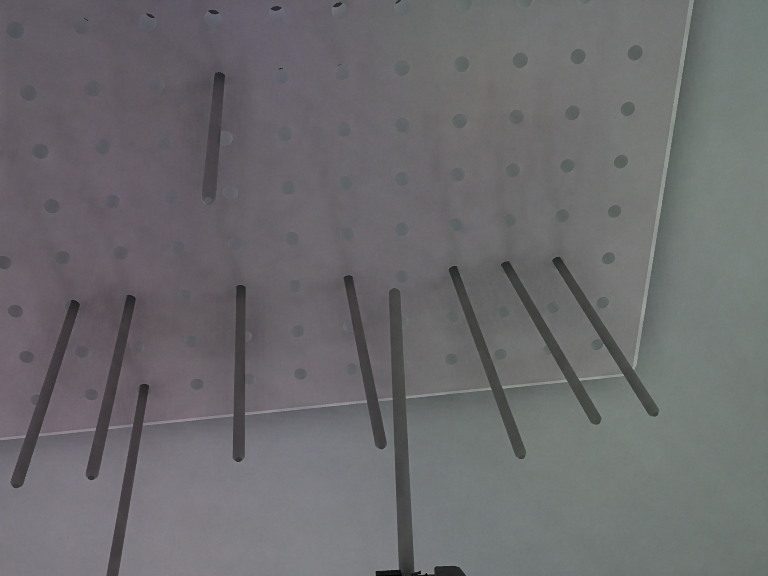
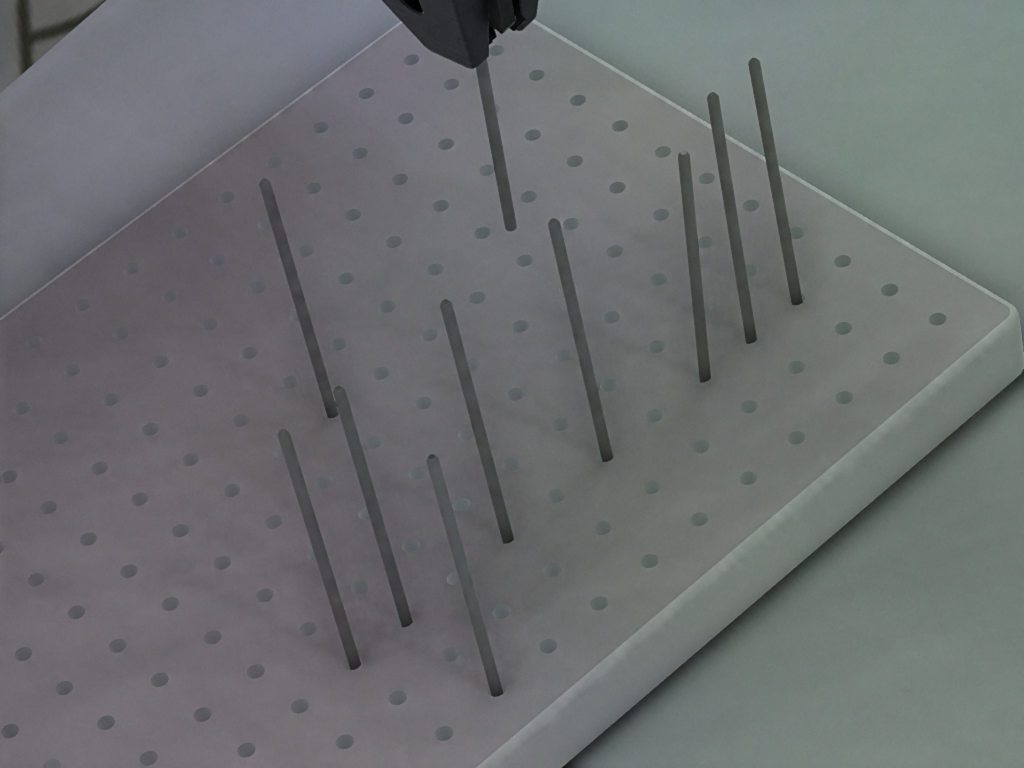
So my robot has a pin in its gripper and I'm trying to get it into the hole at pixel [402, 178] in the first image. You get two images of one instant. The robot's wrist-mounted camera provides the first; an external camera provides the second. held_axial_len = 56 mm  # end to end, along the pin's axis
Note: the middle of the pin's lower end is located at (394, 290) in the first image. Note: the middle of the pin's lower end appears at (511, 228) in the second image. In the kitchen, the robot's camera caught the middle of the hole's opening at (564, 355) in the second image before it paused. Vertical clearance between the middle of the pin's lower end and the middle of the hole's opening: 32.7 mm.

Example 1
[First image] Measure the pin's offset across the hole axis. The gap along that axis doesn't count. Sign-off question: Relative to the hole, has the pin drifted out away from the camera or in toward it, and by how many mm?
Out away from the camera, 1.5 mm

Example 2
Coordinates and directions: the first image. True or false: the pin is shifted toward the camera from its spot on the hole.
False

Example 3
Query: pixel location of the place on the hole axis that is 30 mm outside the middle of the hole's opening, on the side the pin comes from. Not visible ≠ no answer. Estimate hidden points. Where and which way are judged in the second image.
(530, 208)

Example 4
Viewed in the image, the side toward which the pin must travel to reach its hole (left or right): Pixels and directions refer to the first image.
Right

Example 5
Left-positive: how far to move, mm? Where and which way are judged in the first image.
-6.7 mm

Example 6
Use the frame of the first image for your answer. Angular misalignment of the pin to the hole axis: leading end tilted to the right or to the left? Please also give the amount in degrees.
10° right

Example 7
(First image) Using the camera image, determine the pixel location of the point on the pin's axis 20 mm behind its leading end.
(399, 396)

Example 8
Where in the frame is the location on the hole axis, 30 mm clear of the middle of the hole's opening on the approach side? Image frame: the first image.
(432, 258)

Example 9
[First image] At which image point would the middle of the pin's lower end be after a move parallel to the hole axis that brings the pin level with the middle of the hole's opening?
(368, 198)

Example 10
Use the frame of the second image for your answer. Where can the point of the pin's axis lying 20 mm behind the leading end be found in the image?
(496, 149)

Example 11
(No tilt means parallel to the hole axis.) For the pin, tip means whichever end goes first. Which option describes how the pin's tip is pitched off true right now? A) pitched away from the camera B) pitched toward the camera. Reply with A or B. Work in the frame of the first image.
B

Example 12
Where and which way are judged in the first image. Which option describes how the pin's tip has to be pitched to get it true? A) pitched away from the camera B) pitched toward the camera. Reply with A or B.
A

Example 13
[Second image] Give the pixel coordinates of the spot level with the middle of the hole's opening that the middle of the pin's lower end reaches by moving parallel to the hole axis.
(549, 388)

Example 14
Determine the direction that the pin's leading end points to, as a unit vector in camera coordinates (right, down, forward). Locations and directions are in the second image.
[0.10, 0.51, 0.86]

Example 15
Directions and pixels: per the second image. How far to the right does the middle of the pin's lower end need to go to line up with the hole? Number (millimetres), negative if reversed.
3.2
